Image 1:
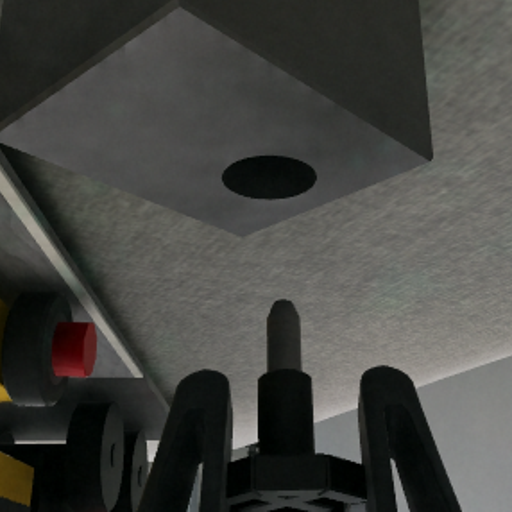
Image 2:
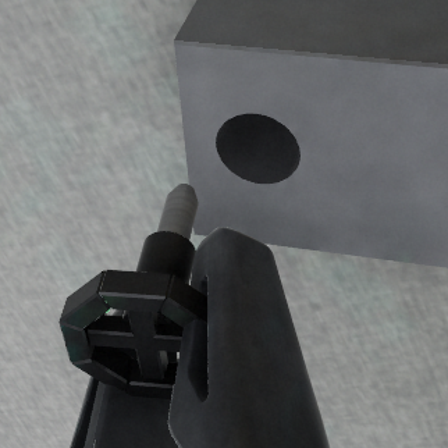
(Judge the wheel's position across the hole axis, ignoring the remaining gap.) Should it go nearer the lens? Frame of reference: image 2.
No

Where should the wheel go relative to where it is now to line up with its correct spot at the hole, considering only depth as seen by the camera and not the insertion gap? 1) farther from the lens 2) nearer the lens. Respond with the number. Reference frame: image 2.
1

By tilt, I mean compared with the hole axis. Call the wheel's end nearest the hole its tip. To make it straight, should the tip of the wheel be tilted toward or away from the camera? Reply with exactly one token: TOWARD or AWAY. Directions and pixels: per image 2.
AWAY

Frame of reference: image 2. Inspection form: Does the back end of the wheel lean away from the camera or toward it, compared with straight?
The back end leans 3° away from the camera.

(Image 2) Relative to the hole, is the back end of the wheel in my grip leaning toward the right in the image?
Yes

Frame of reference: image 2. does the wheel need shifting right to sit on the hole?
yes

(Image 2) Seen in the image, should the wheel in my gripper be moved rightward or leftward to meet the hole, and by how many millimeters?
Rightward, 7 mm

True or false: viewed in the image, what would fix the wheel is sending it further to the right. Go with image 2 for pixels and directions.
True
